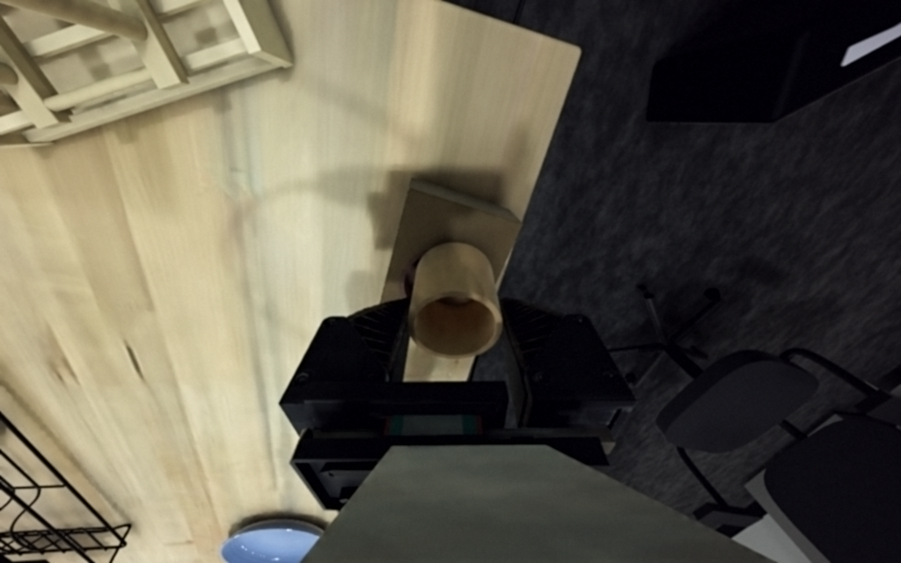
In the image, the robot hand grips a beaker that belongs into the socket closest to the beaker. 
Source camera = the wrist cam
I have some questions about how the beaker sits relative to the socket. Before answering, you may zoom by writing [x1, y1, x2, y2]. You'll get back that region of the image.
[330, 180, 530, 380]
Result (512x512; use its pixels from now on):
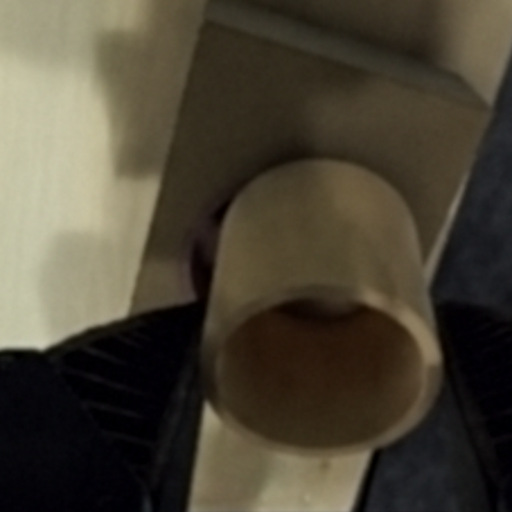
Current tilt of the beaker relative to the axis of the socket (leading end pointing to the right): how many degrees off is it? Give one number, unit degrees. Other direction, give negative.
5.6
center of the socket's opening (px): [285, 271]
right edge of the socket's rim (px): [378, 257]
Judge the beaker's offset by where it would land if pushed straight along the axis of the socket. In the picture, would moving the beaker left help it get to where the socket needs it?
Yes
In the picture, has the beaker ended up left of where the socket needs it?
No
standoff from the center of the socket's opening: 0.49 cm
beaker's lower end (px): [318, 244]
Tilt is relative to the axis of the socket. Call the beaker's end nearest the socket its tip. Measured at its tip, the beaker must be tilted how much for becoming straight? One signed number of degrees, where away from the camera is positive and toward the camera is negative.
+6.2°
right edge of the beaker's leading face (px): [415, 235]
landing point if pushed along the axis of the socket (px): [317, 236]
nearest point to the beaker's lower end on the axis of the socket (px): [286, 279]
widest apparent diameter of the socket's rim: 189 px
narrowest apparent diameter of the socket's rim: 163 px
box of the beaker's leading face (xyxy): [221, 158, 415, 317]
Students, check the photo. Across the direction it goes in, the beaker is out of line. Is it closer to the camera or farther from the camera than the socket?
Closer
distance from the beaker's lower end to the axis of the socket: 1.54 cm
